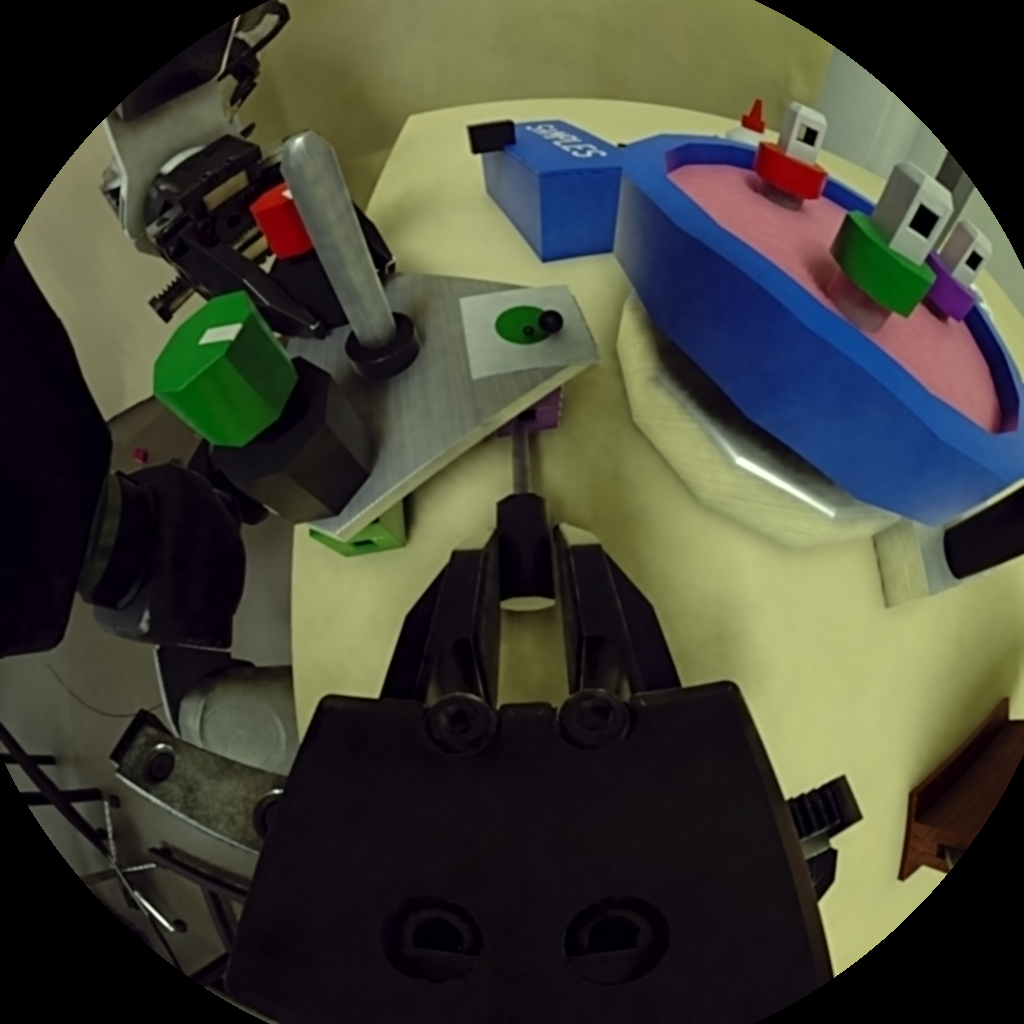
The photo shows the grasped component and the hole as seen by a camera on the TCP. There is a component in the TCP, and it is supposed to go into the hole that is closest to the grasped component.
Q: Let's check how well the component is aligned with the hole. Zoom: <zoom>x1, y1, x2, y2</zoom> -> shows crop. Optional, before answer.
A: <zoom>420, 360, 570, 510</zoom>
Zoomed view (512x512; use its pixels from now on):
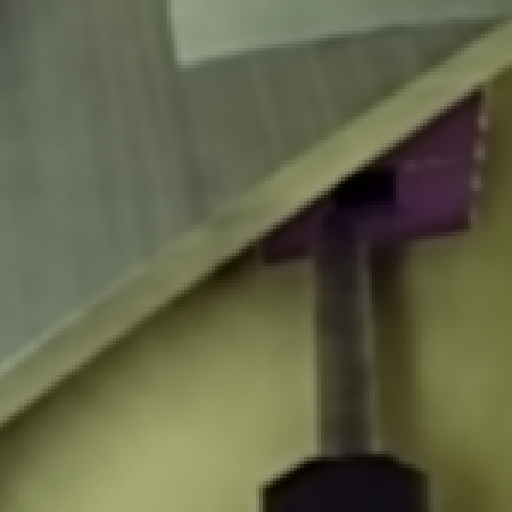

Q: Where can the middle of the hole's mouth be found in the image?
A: [365, 193]

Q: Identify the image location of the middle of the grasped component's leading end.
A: [336, 213]

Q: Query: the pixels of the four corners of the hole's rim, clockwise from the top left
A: [332, 180], [397, 168], [398, 205], [336, 216]

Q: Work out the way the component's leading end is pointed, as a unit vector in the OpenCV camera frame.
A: [-0.03, -0.89, 0.45]

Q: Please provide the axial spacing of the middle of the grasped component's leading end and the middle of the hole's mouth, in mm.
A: 3.8 mm

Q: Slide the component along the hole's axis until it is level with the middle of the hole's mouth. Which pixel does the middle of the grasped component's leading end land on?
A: [328, 180]

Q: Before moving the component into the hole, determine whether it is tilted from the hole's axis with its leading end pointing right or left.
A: right

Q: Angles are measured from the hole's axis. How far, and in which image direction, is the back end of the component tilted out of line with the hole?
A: 7.2° to the left

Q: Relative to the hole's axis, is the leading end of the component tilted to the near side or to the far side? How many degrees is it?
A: far side, 7.2°

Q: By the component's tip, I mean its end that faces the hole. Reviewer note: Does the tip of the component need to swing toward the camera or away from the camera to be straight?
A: The tip needs to swing 7.2° toward the camera.

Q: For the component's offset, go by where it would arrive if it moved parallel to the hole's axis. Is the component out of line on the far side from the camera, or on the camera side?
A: On the camera side, 3.5 mm.
